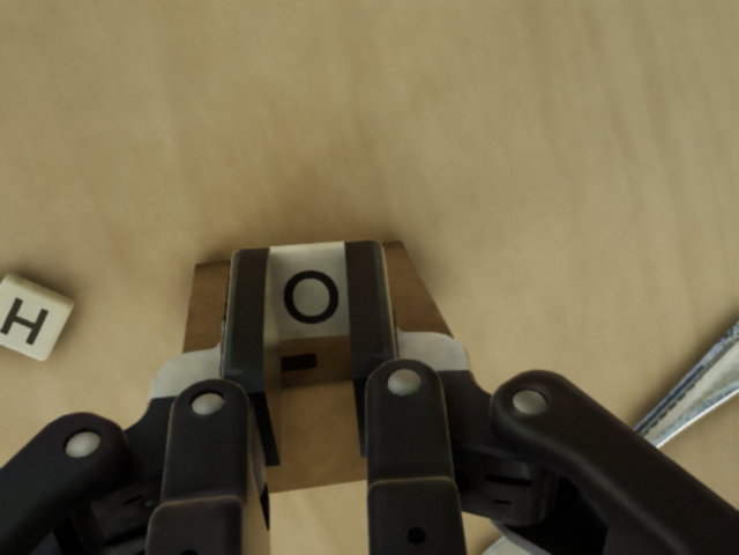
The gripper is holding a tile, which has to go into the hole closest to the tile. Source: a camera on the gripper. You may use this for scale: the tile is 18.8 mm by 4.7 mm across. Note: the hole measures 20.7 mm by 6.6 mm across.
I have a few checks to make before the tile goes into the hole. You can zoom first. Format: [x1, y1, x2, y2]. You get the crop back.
[80, 120, 450, 490]
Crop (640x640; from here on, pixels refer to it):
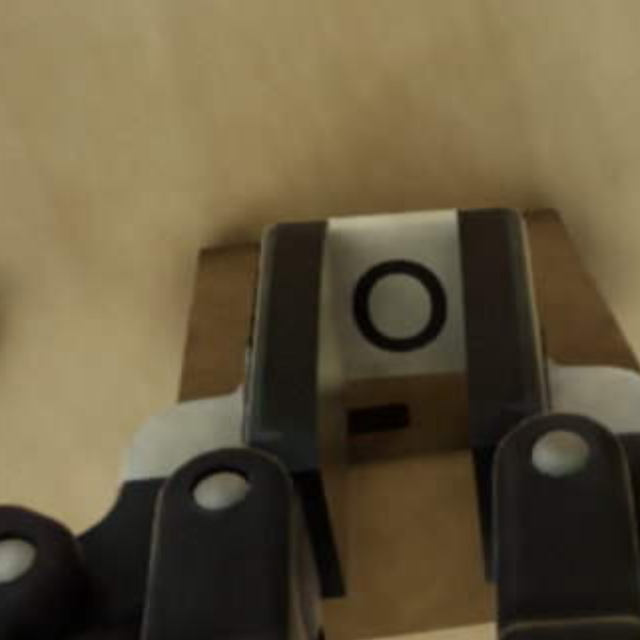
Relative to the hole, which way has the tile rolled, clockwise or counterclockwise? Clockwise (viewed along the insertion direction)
Clockwise
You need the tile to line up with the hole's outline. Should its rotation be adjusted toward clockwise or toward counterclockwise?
It should be adjusted toward counterclockwise.
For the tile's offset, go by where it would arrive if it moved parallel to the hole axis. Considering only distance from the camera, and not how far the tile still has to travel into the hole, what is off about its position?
It is too far from the camera
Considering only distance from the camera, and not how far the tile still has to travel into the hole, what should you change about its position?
Move it closer to the camera
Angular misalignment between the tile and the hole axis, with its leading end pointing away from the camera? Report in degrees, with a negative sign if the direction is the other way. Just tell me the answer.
-1
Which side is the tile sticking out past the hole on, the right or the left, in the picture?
right
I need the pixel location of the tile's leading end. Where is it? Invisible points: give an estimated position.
[406, 369]
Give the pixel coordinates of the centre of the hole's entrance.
[323, 425]
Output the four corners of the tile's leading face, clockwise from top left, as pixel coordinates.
[328, 367], [485, 355], [485, 372], [325, 384]
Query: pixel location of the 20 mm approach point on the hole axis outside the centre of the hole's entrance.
[302, 268]
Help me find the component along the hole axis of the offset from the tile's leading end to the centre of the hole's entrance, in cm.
0.53 cm
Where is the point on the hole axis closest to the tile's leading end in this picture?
[317, 385]
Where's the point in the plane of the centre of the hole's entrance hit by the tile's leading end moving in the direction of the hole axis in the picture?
[410, 409]
